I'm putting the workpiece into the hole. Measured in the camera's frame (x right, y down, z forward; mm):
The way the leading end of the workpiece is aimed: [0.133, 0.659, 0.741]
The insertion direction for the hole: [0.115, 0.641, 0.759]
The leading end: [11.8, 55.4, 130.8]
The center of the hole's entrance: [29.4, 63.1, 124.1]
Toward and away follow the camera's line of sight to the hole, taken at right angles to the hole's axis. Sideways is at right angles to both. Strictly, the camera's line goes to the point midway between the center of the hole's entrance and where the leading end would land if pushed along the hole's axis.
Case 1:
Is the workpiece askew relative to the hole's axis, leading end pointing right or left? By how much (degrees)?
right, 1°

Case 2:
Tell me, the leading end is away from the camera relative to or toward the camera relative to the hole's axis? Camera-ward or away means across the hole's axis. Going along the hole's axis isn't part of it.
away

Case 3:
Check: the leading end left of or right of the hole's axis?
left

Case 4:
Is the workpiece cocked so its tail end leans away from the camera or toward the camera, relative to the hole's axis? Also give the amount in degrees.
away, 1°
